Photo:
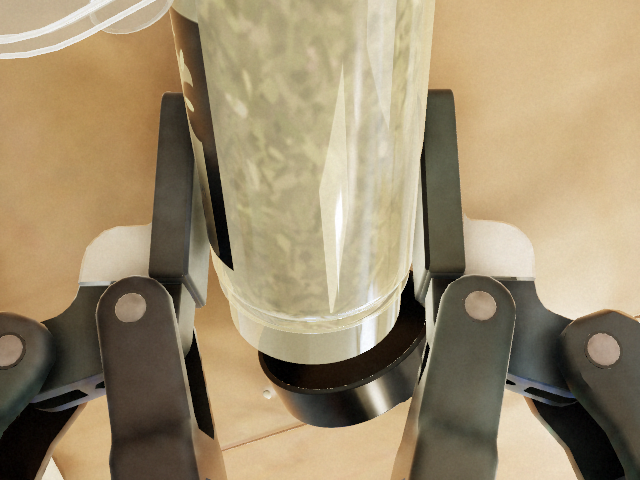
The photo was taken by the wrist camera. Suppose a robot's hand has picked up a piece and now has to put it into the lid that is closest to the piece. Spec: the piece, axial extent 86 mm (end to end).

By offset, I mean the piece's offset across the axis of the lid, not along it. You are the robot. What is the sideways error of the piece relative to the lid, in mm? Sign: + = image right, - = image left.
-4 mm
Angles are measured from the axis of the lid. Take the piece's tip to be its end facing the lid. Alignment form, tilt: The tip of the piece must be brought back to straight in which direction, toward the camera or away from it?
The tip must be brought back 11.5° toward the camera.
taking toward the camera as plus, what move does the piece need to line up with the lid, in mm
-6 mm
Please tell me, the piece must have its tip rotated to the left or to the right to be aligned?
To the right.
